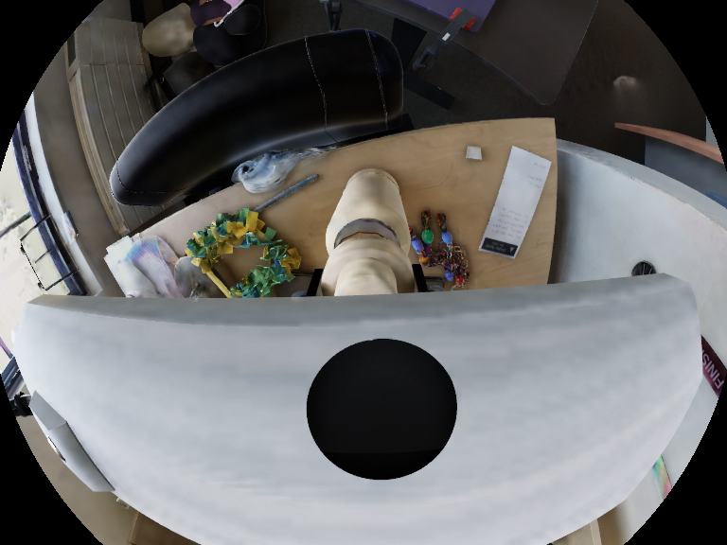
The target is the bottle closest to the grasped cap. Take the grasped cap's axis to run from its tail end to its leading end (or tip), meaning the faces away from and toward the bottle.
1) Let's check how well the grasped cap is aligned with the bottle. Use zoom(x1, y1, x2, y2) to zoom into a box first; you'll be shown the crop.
zoom(290, 190, 440, 340)
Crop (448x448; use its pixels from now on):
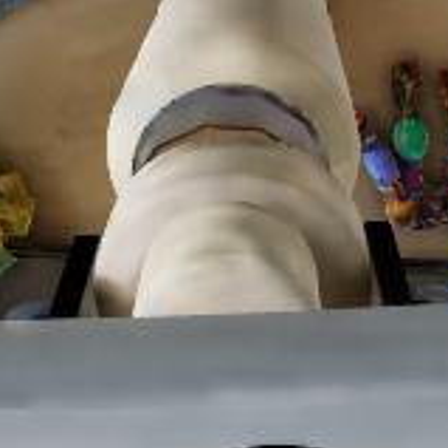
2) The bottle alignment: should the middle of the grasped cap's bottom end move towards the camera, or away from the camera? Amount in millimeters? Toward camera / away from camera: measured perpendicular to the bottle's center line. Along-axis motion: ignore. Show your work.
Leading end at (235, 253), bottle at (227, 217)
Gap along the axis ≈ 30.0 mm
Pushed straight on, it lands at (239, 198)
Its miss has a component of 20.3 px towards the camera
Scale that way ≈ 2.84 px/mm
Offset = 20.3 / 2.84 = 7.1 mm
So: Away, 7.1 mm
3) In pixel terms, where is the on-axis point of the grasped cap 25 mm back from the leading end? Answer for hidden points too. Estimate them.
(232, 309)
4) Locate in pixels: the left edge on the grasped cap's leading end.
(106, 243)
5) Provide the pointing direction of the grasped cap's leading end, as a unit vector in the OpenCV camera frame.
[0.04, -0.54, 0.84]
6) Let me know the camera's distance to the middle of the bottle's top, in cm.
23.9 cm
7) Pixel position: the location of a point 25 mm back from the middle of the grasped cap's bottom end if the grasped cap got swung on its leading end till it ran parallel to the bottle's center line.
(231, 310)
